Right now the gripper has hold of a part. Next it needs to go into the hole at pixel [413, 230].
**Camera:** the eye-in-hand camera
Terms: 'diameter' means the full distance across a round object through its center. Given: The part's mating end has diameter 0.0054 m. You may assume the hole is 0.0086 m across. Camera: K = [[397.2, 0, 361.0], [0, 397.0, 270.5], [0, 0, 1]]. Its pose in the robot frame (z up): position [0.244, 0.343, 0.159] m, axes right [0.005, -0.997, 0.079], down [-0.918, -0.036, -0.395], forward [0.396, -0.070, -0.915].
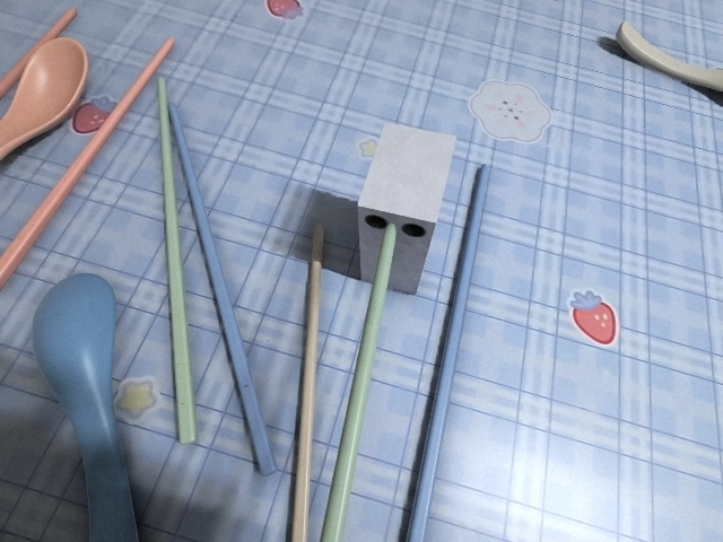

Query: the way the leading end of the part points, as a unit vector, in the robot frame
[0.98, -0.19, -0.01]

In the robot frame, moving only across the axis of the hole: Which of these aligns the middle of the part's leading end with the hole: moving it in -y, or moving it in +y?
-y

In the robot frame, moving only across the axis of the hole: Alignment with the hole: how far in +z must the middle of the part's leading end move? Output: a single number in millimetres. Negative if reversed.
-3.2

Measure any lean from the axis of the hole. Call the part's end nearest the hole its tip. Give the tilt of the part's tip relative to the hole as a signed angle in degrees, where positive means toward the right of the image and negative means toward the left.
-4°

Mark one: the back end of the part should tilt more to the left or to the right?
left

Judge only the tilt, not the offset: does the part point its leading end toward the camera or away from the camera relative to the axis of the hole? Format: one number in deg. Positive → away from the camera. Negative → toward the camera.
1

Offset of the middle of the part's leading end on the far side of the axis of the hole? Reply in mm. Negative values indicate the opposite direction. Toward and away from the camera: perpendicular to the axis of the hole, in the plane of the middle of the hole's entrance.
-3.5

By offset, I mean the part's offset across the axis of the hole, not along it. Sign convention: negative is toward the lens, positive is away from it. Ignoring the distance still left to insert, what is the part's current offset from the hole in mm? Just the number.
-3.5

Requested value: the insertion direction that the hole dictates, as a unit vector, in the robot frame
[0.96, -0.26, 0.00]
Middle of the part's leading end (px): [391, 223]
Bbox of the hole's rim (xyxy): [403, 224, 424, 236]
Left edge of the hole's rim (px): [403, 227]
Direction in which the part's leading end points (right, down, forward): [0.19, -0.89, 0.42]
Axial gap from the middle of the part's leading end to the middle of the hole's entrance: 1.5 mm
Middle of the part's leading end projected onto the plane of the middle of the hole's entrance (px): [392, 220]
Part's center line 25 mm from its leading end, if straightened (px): [375, 279]
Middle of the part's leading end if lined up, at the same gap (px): [412, 233]
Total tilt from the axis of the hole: 4 deg
